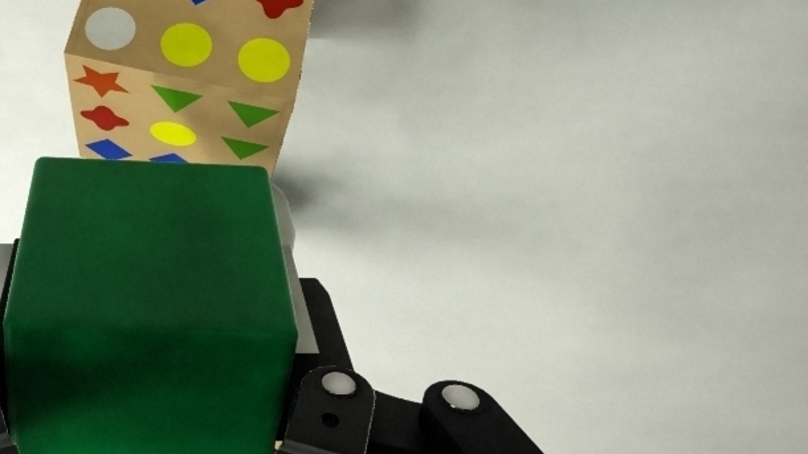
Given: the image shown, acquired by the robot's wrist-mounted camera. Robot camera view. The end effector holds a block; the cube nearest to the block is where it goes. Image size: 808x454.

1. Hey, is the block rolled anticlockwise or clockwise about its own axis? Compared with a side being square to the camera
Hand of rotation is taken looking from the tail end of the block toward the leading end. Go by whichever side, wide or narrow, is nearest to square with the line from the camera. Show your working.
Across its leading end, its midline runs from (38, 241) to (254, 250)
Square to the camera, that would run from (38, 245) to (254, 247)
So it's rolled about 2° clockwise
Answer: clockwise
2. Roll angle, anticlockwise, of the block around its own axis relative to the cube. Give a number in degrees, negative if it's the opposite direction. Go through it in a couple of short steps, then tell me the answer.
Across its leading end, its midline runs from (38, 241) to (254, 250)
Matched to the cube, that would run from (38, 240) to (254, 252)
So it's rolled about 1° anticlockwise
Answer: 1
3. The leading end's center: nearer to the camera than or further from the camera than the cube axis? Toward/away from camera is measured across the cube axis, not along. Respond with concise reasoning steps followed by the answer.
Leading end at (146, 246), cube at (173, 133)
Gap along the axis ≈ 32.6 mm
Pushed straight on, it lands at (176, 123)
Its miss has a component of 10.2 px nearer to the camera
Scale that way ≈ 1.85 px/mm
Offset = 10.2 / 1.85 = 5.5 mm
Answer: nearer
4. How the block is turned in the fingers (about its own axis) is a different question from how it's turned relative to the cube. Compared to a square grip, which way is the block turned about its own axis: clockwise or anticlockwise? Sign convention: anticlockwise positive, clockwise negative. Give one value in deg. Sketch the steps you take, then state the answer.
Across its leading end, its midline runs from (38, 241) to (254, 250)
Square in the fingers, that would run from (38, 244) to (254, 248)
So it's rolled about 1° clockwise
Answer: -1
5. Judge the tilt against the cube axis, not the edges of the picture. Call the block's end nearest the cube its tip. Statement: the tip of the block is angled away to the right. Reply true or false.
false
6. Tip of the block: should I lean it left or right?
Right.
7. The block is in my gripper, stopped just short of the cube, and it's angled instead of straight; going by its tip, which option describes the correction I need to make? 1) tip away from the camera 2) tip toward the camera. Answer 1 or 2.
2
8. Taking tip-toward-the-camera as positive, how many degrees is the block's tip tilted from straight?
-31 degrees
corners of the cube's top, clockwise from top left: (61, 55), (297, 103), (265, 197), (77, 157)
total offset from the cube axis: 5.5 mm
